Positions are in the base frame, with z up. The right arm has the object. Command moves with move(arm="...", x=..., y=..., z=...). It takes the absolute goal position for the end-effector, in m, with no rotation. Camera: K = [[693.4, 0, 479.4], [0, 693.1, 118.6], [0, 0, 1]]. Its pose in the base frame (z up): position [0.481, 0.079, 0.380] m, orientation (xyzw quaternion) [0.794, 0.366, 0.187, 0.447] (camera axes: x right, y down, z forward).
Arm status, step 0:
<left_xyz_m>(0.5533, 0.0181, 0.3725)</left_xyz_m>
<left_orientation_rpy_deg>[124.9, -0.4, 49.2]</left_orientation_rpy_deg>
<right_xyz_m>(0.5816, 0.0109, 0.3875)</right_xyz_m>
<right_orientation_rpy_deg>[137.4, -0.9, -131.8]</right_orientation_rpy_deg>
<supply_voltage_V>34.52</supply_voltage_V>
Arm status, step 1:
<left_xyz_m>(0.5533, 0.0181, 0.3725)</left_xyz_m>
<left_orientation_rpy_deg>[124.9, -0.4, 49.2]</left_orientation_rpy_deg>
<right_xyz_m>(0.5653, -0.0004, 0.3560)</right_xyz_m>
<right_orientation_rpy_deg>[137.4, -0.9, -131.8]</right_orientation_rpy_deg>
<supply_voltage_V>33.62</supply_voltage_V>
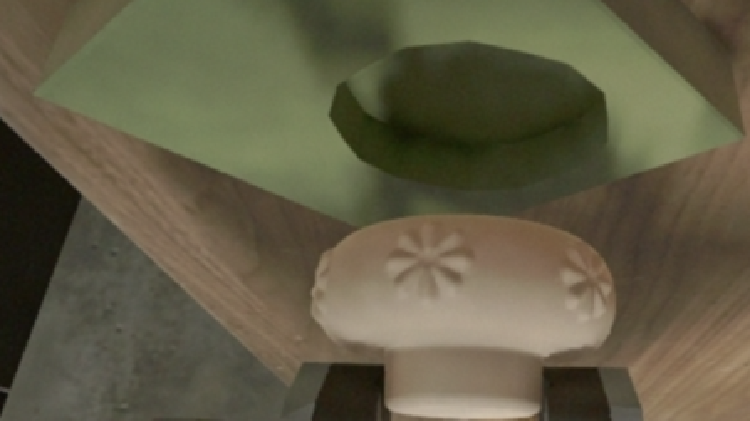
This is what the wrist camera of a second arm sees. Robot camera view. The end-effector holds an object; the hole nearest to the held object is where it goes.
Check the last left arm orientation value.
[124.9, -0.4, 49.2]
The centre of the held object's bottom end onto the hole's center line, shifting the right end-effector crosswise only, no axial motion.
move(arm="right", x=0.5612, y=0.0028, z=0.3560)
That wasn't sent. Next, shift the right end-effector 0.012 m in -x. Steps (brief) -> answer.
Now at (0.5653, -0.0004, 0.3560)
Move by (-0.0120, 0.0000, 0.0000)
x: 0.5653 - 0.0120 = 0.5533
y: -0.0004 + 0.0000 = -0.0004
z: 0.3560 + 0.0000 = 0.3560
Answer: move(arm="right", x=0.5533, y=-0.0004, z=0.3560)
